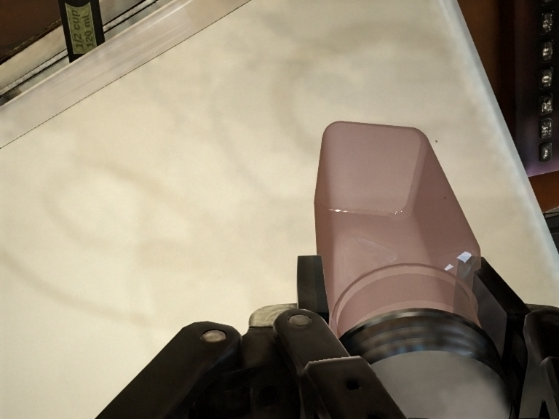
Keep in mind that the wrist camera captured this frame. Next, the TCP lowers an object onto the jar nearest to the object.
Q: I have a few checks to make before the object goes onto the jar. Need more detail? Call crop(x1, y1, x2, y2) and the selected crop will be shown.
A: crop(250, 139, 530, 419)
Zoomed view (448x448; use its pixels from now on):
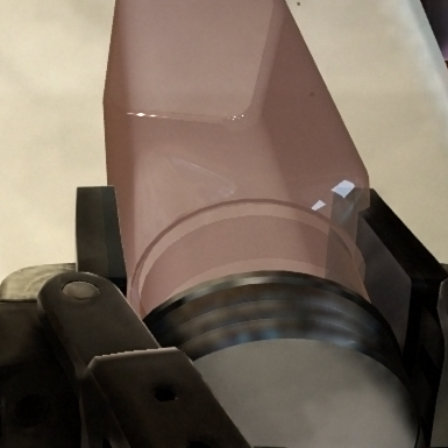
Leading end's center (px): (254, 379)
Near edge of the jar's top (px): (245, 260)
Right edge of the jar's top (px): (382, 334)
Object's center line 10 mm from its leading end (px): (266, 431)
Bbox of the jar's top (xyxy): [144, 259, 379, 429]
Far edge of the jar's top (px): (274, 428)
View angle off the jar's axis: 46°
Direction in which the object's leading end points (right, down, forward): [0.03, -0.51, 0.86]
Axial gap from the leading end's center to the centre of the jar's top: 5.5 mm
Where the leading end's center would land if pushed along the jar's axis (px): (250, 353)

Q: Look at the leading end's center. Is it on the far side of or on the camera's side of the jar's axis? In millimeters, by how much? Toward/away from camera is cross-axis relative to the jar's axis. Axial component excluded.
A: Far side, 0.5 mm

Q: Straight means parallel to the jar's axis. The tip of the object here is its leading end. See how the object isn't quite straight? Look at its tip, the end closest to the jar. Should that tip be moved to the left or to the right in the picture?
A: Right

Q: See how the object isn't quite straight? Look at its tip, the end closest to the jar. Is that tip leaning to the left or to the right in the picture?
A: Left
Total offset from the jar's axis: 1.9 mm
